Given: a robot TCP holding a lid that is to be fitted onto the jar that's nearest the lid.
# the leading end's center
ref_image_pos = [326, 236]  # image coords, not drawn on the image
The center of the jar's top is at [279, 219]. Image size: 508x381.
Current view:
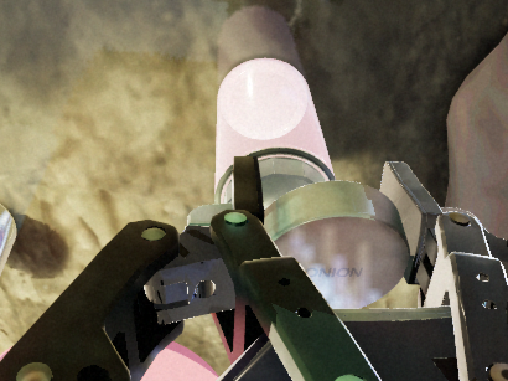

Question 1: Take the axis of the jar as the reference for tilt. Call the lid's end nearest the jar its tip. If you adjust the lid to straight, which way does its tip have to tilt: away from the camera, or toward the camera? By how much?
Away from the camera, 6 degrees
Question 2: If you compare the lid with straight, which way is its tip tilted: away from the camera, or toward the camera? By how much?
Toward the camera, 6 degrees
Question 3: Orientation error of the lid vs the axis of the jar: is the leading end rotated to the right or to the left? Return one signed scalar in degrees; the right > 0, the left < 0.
1
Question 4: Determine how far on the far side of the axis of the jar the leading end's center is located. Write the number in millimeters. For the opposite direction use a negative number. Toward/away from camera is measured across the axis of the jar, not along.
-10.0
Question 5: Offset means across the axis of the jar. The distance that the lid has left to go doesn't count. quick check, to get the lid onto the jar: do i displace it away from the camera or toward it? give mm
away from the camera, 10.0 mm
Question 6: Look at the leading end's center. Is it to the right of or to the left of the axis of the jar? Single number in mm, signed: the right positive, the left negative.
13.5
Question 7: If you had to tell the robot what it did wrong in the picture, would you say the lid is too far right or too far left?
I'd say it's too far right.
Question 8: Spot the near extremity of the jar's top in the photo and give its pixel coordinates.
[270, 174]
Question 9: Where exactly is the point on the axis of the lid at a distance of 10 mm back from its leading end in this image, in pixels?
[331, 263]
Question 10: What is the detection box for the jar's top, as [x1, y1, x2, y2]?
[222, 173, 334, 260]
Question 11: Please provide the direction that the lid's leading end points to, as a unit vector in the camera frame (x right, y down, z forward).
[-0.02, -0.71, 0.70]
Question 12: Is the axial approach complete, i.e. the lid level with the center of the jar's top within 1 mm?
No
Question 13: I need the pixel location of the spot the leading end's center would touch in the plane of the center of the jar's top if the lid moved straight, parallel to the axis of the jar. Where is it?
[316, 188]
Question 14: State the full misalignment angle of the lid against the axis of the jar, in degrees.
7
